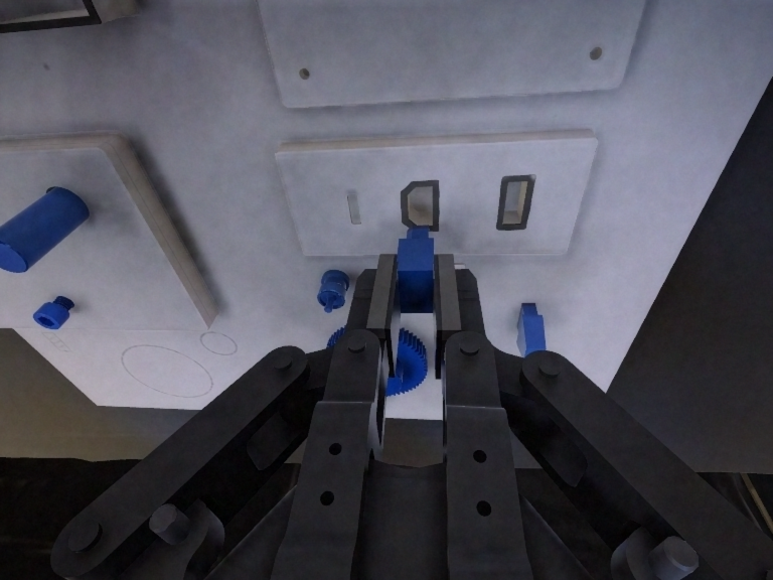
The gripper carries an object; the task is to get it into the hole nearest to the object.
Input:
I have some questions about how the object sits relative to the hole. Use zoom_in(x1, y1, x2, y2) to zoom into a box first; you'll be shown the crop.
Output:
zoom_in(320, 170, 510, 360)
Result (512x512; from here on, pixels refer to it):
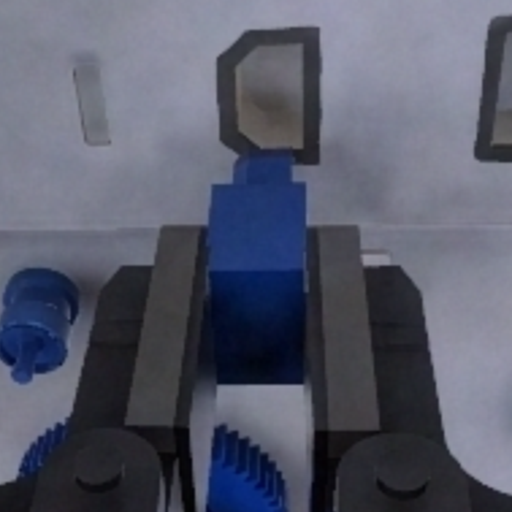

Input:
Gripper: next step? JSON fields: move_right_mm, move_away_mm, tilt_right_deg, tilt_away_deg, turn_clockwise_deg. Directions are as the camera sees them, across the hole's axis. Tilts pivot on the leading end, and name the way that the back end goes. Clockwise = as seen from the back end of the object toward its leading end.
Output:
{"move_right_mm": 0.1, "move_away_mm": -5.6, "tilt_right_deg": -1, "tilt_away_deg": -3, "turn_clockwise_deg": 0}

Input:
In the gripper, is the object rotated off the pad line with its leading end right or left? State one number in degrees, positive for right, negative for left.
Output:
+0.4

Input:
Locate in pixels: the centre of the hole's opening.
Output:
(270, 100)

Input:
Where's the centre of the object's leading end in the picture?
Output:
(264, 195)

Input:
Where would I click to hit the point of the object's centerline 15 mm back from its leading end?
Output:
(261, 266)

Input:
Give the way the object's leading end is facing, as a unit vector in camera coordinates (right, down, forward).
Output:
[0.08, -0.72, 0.69]

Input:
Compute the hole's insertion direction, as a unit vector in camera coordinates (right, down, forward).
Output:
[0.09, -0.68, 0.72]

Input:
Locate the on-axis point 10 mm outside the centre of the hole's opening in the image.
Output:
(268, 137)

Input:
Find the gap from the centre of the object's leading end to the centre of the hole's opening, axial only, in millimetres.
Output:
16

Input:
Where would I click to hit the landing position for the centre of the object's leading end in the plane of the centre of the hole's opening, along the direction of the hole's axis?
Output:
(268, 131)

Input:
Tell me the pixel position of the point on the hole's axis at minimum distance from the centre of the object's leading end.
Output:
(267, 162)
